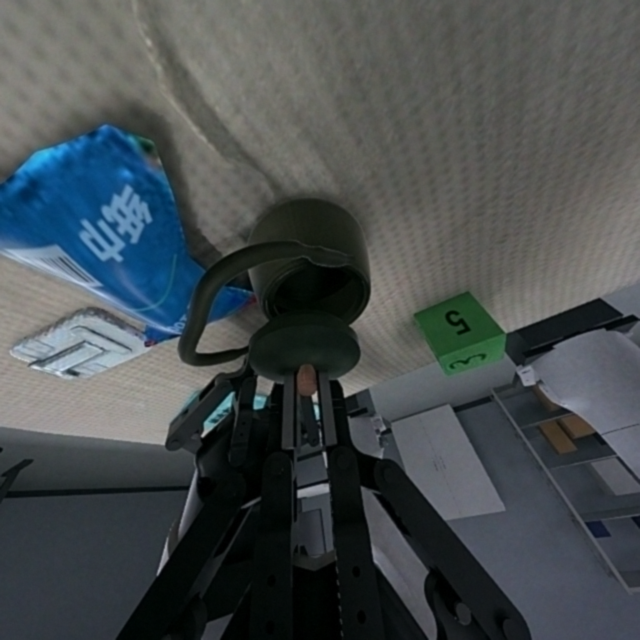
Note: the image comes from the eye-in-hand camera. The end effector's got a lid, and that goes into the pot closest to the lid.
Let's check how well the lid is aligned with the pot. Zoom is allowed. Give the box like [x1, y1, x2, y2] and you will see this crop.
[160, 200, 420, 460]
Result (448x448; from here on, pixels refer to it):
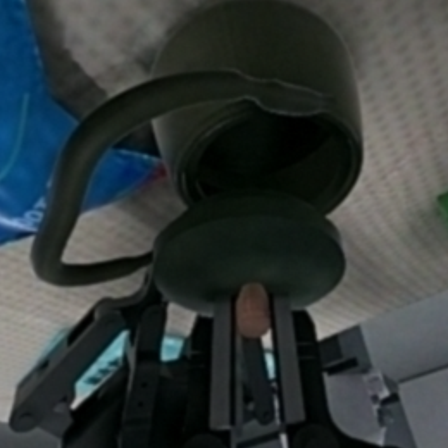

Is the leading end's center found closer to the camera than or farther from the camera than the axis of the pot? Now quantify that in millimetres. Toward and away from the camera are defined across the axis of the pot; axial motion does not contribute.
4 mm farther

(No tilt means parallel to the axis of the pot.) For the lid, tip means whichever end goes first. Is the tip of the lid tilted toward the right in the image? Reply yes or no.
yes

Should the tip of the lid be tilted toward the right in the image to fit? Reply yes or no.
no

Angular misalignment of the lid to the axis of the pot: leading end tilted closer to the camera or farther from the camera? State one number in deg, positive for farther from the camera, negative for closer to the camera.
1

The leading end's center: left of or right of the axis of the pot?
left

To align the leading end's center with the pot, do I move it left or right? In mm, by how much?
12 mm right
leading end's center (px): (249, 241)
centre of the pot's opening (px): (271, 182)
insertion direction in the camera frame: [-0.16, -0.75, 0.64]
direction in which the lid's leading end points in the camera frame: [-0.08, -0.75, 0.66]
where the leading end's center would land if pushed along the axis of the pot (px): (243, 194)
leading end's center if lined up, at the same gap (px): (281, 228)
